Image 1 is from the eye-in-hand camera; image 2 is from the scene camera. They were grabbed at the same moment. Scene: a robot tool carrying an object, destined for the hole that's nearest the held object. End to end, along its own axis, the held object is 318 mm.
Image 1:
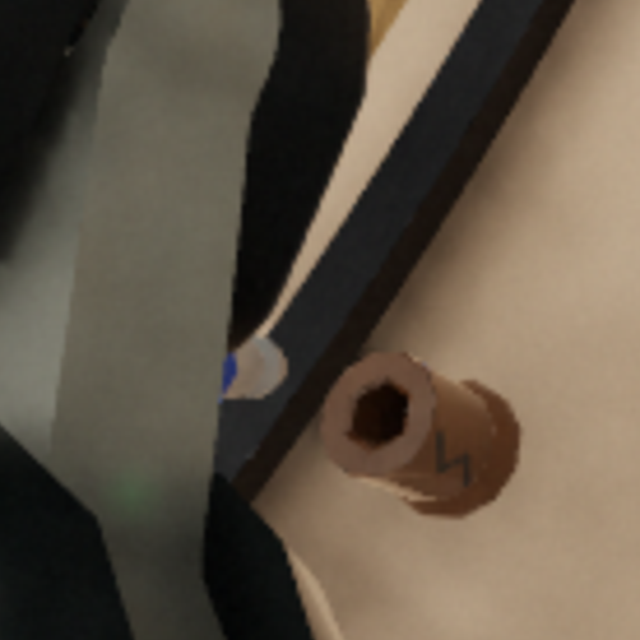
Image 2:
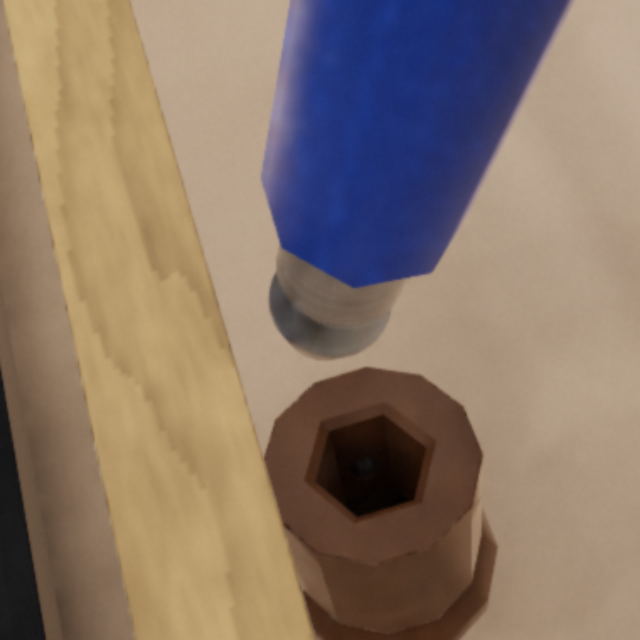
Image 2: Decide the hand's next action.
Swing the object's back end 11° left and 9° away from the camera, pivoting on its leading end. Shift the object 3.6 mm right and 2.2 mm away from the camera. Then slide it straight in.

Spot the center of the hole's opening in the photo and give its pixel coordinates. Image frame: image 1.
(374, 412)

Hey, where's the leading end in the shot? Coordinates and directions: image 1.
(269, 367)

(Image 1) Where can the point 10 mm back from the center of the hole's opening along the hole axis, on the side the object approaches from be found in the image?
(352, 402)

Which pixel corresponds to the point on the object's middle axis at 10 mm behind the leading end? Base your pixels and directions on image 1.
(241, 366)

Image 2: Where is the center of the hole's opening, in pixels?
(365, 461)

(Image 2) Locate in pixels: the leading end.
(322, 324)

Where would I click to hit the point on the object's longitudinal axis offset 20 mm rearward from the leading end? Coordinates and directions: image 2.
(355, 222)

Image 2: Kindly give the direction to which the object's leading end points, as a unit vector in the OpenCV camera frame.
[-0.08, 0.35, 0.93]

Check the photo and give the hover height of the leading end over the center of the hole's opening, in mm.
36.0

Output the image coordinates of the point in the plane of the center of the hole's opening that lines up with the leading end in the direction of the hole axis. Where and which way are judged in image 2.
(339, 478)

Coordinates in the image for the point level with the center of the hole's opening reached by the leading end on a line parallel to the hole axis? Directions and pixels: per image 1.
(358, 408)
